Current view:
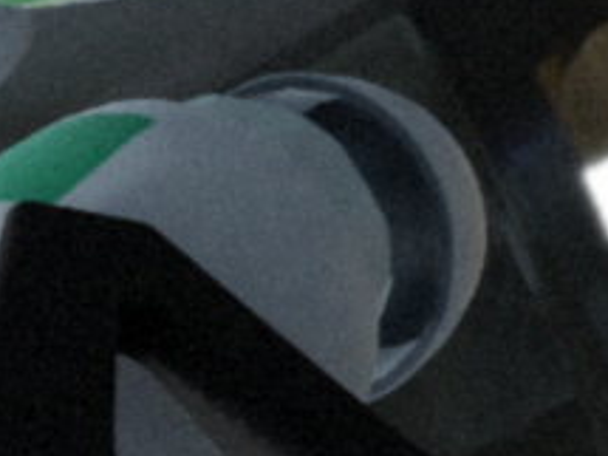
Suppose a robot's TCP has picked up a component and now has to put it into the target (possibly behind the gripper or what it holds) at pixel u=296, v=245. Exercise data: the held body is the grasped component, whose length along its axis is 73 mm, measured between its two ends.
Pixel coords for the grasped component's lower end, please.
(239, 248)
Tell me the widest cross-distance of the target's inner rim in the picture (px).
308
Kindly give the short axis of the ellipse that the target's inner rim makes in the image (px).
262
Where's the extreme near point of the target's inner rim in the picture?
(433, 201)
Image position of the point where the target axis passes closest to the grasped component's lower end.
(251, 260)
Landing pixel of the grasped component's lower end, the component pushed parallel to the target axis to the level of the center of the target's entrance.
(285, 234)
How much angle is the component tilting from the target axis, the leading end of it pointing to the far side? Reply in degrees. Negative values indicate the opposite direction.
5
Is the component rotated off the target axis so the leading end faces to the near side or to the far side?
far side
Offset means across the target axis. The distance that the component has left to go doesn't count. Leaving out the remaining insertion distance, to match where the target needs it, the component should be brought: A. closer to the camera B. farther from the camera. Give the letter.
A
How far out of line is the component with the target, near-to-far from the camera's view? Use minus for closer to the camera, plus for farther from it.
+1.4 mm
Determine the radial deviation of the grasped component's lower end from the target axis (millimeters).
2.6
